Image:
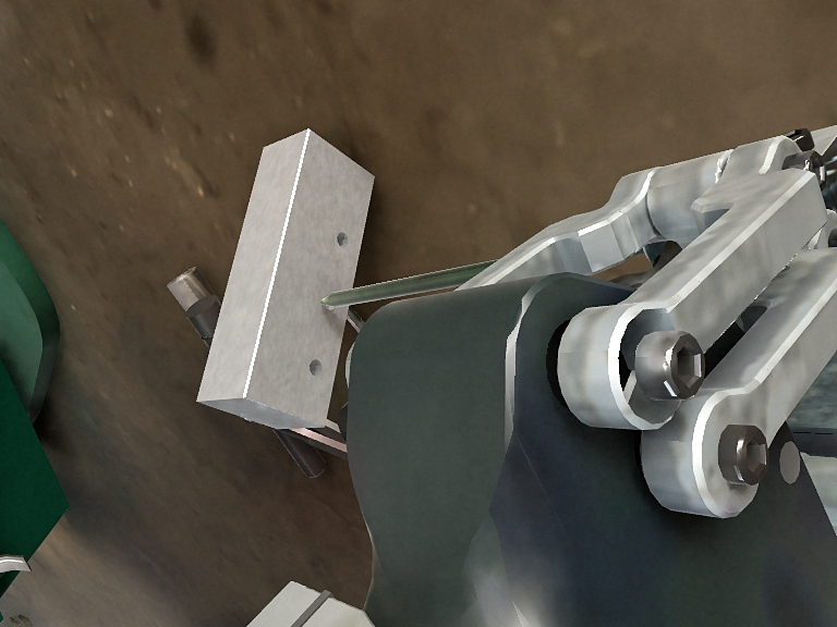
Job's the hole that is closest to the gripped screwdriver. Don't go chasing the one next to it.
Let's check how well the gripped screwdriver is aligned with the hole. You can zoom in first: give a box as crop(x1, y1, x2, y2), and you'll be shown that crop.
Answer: crop(280, 230, 400, 350)
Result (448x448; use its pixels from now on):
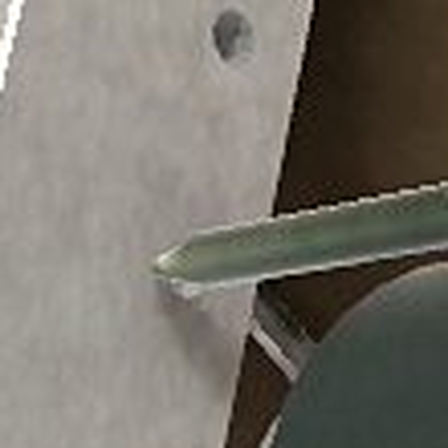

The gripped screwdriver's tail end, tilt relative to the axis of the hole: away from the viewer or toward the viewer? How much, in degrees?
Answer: Toward, 9.6°

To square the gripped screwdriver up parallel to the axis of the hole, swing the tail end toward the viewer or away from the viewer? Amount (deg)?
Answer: Away, 9.6°

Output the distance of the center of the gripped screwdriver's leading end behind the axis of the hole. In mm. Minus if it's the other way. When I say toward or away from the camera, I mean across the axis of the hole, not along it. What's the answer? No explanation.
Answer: -6.4

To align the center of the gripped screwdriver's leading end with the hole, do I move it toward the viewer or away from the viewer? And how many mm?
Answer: Away, 6.4 mm

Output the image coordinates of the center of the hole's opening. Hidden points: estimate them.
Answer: (185,267)

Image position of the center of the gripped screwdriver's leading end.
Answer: (159,268)

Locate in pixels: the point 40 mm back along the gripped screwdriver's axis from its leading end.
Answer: (391,226)

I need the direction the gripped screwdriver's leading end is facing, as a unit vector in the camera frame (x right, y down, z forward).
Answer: [-0.65, 0.09, 0.76]

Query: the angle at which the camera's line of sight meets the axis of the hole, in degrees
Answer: 43.8°

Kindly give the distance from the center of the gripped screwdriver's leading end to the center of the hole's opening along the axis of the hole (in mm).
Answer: 2.8 mm

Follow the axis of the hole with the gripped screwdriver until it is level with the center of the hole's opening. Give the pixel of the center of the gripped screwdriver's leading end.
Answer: (142,272)

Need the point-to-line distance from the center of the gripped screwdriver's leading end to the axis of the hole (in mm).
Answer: 6.4 mm
